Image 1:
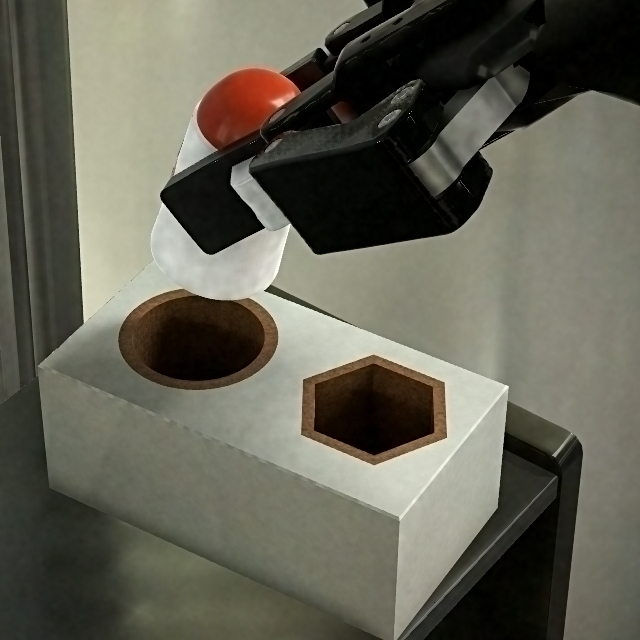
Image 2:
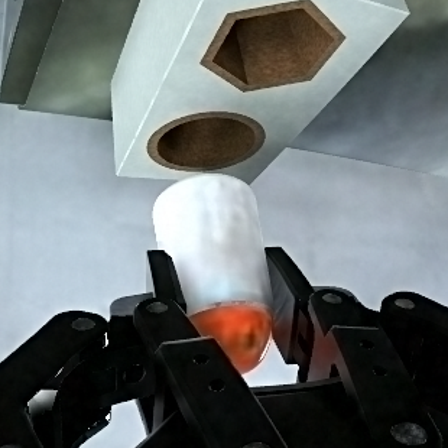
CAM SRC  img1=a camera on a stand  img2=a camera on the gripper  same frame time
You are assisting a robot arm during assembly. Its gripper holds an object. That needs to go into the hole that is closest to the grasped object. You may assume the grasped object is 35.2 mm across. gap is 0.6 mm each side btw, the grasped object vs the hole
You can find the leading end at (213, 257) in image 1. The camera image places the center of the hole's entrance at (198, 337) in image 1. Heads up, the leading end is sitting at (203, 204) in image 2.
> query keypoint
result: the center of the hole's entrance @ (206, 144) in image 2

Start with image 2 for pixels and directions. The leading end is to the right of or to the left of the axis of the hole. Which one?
left

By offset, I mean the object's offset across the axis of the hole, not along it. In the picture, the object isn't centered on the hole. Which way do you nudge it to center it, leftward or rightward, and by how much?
Rightward, 3.6 mm

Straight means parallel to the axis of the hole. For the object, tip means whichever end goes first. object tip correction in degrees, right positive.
3

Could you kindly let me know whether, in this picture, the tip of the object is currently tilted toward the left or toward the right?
The tip is tilted toward the left.

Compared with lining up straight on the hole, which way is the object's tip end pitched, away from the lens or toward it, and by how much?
Away from the lens, 15°

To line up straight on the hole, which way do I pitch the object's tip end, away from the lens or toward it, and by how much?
Toward the lens, 15°

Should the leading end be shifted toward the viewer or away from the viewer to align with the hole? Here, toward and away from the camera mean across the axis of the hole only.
away

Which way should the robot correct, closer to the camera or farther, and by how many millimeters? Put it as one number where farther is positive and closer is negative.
+4.0 mm
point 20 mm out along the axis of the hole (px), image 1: (196, 279)
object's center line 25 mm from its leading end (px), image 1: (234, 189)
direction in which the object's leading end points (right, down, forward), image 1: [-0.26, 0.69, 0.67]
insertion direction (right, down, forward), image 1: [-0.01, 0.77, 0.64]
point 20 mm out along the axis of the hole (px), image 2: (213, 194)
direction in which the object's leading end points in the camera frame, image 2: [-0.01, -0.79, 0.61]
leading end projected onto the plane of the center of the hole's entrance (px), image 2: (195, 140)
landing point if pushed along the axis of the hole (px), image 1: (215, 329)

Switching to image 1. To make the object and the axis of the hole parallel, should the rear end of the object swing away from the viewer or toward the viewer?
away

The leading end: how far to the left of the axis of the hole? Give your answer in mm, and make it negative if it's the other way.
-4.6

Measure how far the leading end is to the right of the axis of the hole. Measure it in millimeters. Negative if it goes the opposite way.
4.6
